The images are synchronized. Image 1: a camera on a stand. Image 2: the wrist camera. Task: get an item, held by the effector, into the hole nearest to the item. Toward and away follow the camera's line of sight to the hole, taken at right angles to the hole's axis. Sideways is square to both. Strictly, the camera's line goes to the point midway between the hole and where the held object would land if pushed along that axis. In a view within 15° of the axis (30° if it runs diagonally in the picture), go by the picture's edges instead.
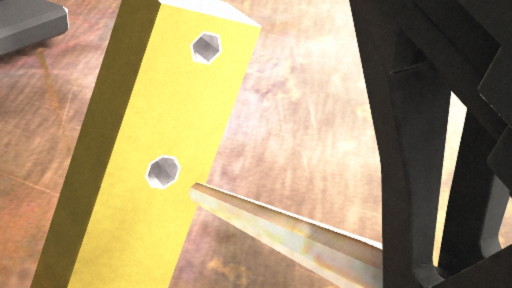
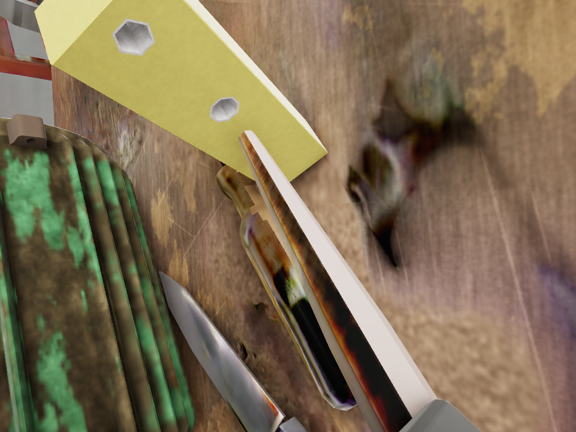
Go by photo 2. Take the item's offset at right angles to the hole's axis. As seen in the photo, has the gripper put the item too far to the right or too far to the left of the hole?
It has put it too far to the right.
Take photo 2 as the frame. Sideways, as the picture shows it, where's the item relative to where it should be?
Too far right
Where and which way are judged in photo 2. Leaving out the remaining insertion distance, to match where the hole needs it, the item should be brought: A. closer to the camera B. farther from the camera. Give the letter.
B
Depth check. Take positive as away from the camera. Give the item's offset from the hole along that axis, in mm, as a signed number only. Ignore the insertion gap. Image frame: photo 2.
-2.9
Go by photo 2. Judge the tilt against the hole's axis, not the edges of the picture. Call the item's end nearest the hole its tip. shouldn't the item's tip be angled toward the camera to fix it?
yes
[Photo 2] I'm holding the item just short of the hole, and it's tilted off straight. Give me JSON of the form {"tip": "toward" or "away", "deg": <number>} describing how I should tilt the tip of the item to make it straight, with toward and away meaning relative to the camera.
{"tip": "toward", "deg": 13}
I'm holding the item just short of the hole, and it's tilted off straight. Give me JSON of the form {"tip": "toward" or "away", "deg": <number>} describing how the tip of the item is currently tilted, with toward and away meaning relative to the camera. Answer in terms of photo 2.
{"tip": "away", "deg": 13}
